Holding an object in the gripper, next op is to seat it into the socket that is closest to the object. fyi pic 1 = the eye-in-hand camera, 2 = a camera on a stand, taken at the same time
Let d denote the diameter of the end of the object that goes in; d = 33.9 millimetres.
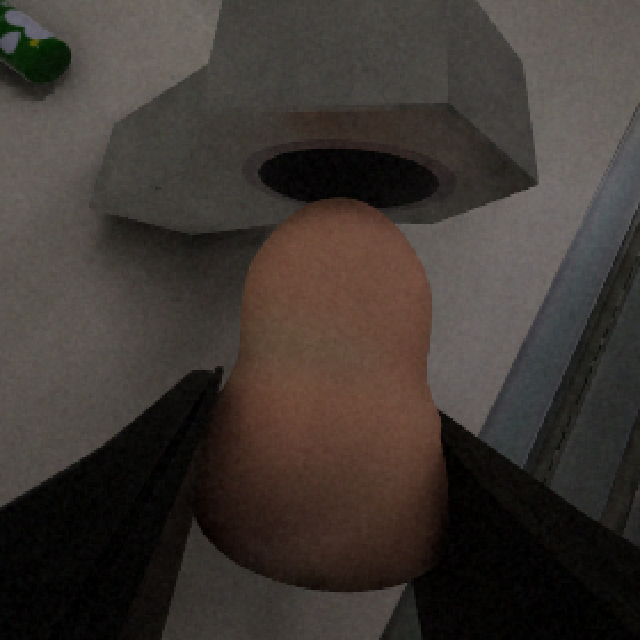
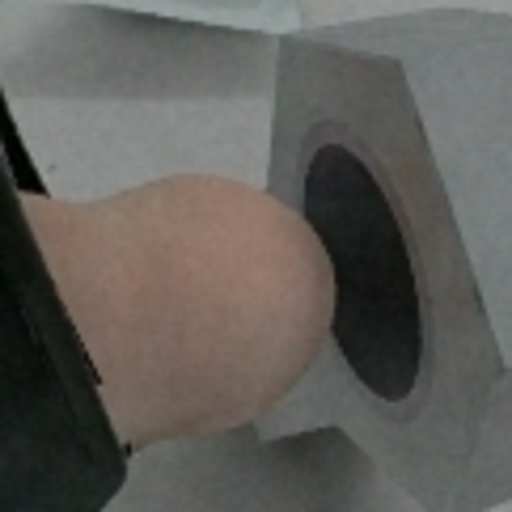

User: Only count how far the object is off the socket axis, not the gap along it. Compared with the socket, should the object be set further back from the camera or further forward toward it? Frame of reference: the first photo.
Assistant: Further back
